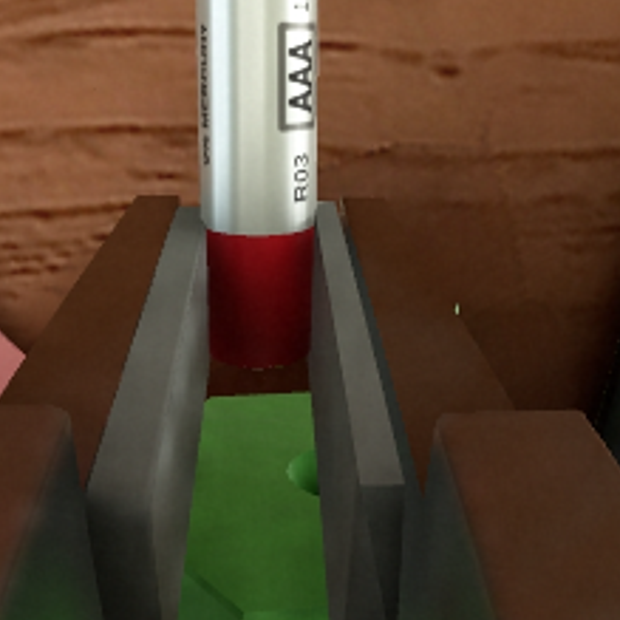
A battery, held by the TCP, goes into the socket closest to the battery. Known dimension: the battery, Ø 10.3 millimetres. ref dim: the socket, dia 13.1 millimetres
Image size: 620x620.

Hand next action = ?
Swing the battery's rear end 4.7° farther from the camera, pivoting on its leading end. Move the battery 9 mm right and 8 mm farther from the camera. Then slide it straight in.
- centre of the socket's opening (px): (346, 470)
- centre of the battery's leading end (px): (258, 358)
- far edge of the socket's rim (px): (344, 445)
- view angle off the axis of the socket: 62.3°
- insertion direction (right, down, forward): [0.01, 0.96, 0.27]
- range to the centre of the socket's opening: 8.7 cm
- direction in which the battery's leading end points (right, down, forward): [0.01, 0.94, 0.35]
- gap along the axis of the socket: 16 mm
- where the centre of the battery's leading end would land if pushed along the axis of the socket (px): (259, 503)
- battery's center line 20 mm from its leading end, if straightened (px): (257, 145)
